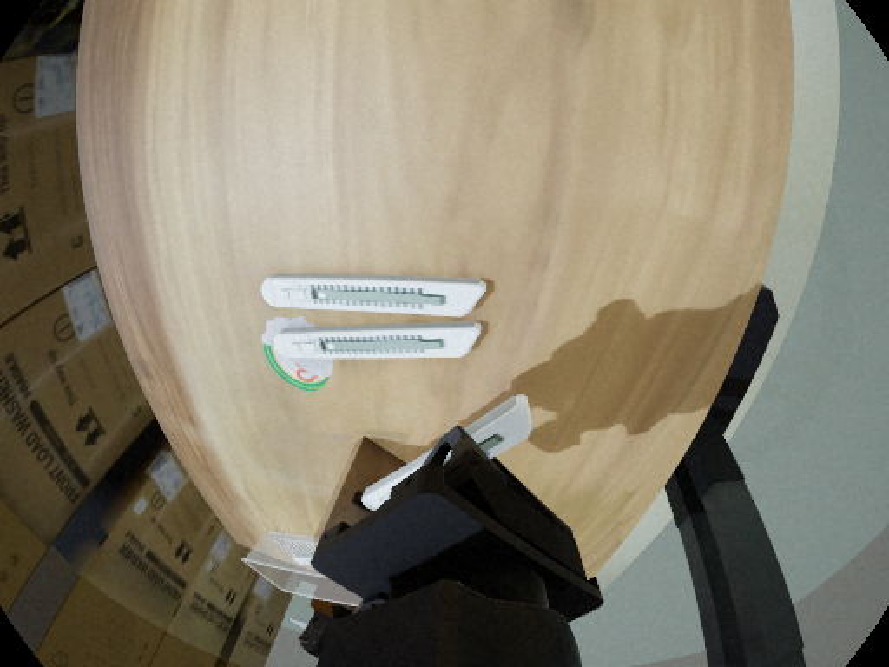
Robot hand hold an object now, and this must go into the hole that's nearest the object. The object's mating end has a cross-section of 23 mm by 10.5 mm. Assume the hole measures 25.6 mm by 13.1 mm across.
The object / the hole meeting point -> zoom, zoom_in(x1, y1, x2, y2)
zoom_in(260, 410, 440, 590)
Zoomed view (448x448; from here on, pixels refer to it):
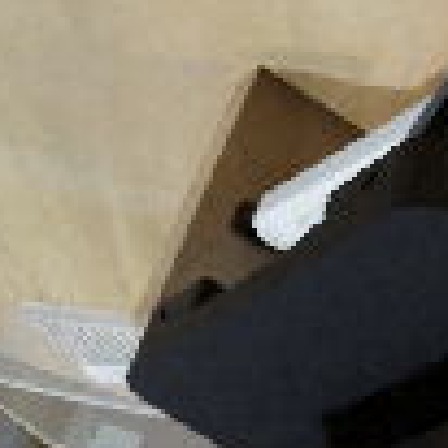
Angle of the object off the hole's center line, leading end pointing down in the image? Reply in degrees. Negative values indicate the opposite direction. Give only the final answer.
-3.1
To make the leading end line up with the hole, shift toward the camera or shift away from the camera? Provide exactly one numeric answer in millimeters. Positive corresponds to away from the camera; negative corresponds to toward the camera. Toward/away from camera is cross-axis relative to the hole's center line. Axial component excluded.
2
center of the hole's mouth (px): (269, 232)
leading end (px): (274, 230)
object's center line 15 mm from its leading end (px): (300, 217)
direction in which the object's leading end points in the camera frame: [-0.66, 0.58, 0.47]
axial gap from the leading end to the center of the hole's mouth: 6 mm
